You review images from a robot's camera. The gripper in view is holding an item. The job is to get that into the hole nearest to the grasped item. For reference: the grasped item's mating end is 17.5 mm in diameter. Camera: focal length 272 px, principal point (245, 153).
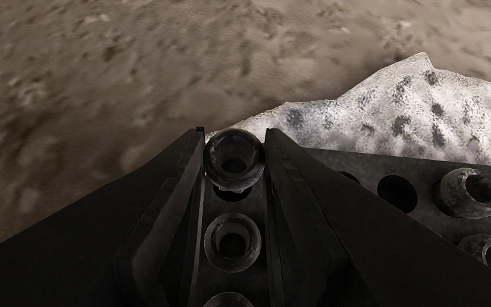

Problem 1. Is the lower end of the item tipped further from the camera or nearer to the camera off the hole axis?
further
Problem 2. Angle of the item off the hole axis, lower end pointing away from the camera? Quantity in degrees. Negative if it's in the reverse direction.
6.4
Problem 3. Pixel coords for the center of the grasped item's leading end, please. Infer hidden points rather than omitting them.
(233, 174)
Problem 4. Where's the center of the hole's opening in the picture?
(232, 182)
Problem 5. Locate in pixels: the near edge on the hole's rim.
(231, 202)
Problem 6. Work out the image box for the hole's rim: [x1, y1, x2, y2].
[212, 163, 252, 201]
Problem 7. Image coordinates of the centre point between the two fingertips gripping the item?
(234, 142)
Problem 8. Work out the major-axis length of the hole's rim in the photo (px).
41
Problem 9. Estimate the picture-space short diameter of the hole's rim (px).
38
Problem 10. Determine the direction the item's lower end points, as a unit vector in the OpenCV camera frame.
[-0.05, 0.32, 0.95]
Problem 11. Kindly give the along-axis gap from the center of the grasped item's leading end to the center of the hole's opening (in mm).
9.7
